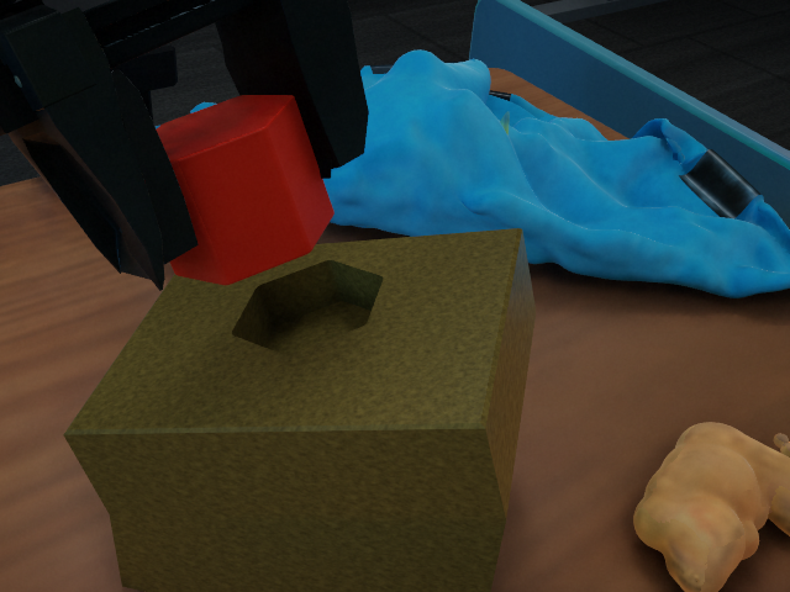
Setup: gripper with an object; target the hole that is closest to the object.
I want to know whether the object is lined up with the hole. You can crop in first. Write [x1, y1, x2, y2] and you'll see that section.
[90, 40, 550, 500]
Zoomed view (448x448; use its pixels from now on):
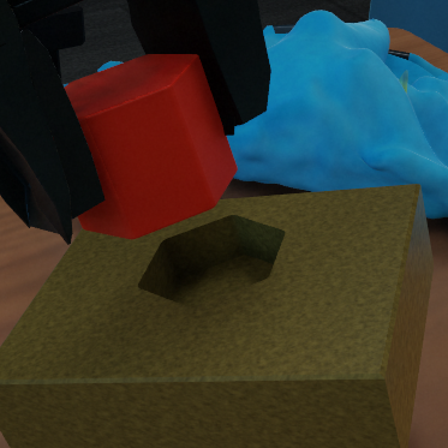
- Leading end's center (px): (161, 199)
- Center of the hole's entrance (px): (212, 258)
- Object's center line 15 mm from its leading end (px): (136, 135)
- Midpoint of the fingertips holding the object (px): (160, 177)
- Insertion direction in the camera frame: [0.22, 0.81, 0.55]
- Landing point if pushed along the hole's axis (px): (189, 275)
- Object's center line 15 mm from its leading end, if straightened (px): (139, 137)
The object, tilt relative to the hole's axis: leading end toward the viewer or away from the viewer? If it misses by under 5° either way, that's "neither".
Toward
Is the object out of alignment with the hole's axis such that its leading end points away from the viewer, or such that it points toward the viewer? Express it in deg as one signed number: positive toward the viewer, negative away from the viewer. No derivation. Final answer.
6.1
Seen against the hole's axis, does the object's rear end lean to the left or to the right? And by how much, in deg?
1.8° left
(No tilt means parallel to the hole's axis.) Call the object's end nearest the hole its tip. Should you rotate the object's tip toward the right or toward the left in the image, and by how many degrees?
Toward the left, 1.8°
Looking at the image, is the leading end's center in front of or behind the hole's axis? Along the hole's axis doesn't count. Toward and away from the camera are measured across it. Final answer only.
In front
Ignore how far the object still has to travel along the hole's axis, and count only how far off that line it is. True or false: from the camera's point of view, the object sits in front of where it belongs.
True
